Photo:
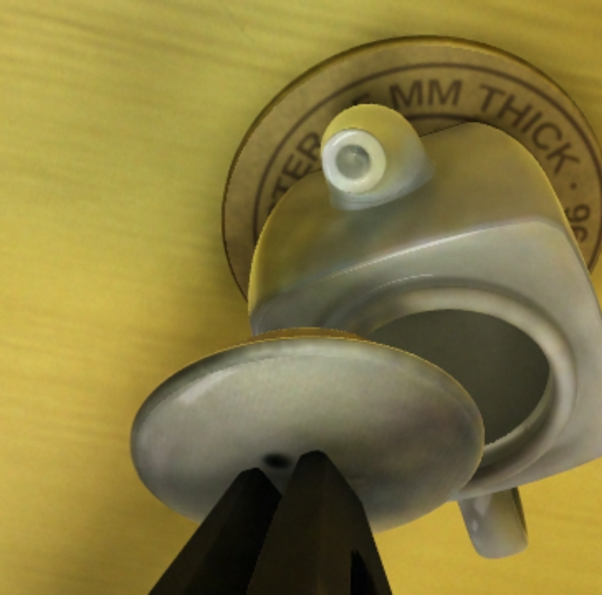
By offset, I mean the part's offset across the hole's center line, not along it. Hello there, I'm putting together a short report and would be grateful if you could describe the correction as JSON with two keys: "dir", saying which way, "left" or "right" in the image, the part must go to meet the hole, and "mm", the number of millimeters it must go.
{"dir": "right", "mm": 23.9}
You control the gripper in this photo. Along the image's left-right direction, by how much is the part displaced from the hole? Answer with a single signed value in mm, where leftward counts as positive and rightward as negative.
+23.9 mm
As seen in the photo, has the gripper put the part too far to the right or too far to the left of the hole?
It has put it too far to the left.
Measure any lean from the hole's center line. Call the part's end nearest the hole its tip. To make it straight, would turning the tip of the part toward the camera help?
No
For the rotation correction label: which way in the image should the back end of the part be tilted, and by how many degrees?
Left, 2°
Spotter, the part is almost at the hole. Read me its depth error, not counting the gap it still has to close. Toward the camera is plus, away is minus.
+12.7 mm
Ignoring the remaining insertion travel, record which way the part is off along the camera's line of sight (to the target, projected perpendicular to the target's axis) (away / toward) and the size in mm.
Toward, 12.7 mm
